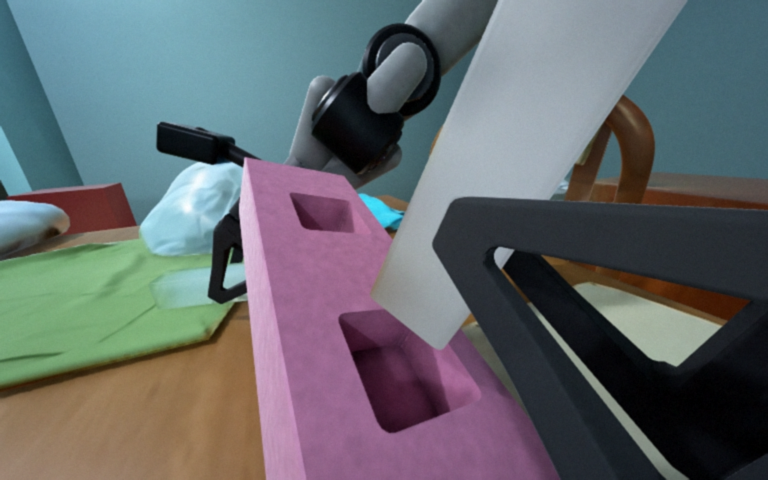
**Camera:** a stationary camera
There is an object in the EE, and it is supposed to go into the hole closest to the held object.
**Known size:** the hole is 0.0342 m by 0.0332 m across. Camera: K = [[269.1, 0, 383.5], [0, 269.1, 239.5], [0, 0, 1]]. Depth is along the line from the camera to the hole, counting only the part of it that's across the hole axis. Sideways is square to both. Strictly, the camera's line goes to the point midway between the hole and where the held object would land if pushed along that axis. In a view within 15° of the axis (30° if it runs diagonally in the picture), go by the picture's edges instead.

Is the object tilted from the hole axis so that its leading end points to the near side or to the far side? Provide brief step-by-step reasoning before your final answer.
If it were straight, the object would be seen about 53° from end-on
It's seen about 55° from end-on
Its back end leans 55 - 53 = 2° to the far side, so its leading end points to the near side
Answer: Near side
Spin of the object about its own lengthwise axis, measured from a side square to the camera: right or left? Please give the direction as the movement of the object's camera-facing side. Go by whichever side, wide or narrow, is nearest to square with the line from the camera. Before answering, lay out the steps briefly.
Across its leading end, its midline runs from (389, 281) to (457, 332)
Square to the camera, that would run from (385, 284) to (459, 327)
So it's rolled about 11° left
Answer: Left
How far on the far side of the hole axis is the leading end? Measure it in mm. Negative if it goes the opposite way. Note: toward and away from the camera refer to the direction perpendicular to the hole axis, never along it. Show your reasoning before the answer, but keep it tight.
Leading end at (421, 305), hole at (407, 354)
Gap along the axis ≈ 3.5 mm
Pushed straight in, it lands at (417, 312)
Its miss has a component of 39.2 px to the far side
Scale that way ≈ 2.17 px/mm
Offset = 39.2 / 2.17 = 18.1 mm
Answer: 18.1
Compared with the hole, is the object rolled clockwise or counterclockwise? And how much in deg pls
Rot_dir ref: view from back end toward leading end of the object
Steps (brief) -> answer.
Across its leading end, its midline runs from (389, 281) to (457, 332)
Matched to the hole, that would run from (401, 278) to (446, 339)
So it's rolled about 27° counterclockwise
Answer: 27° counterclockwise
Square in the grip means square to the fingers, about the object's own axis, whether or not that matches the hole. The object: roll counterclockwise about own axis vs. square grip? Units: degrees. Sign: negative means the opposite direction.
11
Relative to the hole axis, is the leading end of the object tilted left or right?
Right
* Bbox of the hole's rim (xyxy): [335, 304, 485, 441]
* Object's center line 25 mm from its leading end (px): (454, 244)
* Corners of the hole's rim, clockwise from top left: (335, 314), (421, 304), (485, 397), (384, 441)
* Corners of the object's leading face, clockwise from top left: (366, 295), (407, 270), (470, 313), (441, 356)
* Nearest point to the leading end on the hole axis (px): (412, 346)
